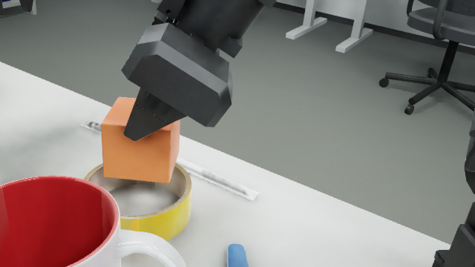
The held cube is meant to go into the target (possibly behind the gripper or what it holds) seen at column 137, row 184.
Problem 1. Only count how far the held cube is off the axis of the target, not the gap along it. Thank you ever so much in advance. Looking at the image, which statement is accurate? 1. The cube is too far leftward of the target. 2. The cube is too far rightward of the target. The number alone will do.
2

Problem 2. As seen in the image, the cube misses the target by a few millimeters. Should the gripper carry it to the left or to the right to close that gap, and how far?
To the left, 5 mm

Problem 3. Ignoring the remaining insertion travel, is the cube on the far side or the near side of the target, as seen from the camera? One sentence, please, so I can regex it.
It is on the far side.

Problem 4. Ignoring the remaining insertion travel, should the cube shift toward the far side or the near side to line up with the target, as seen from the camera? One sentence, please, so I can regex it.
It should shift toward the near side.

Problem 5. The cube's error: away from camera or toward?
Away from the camera.
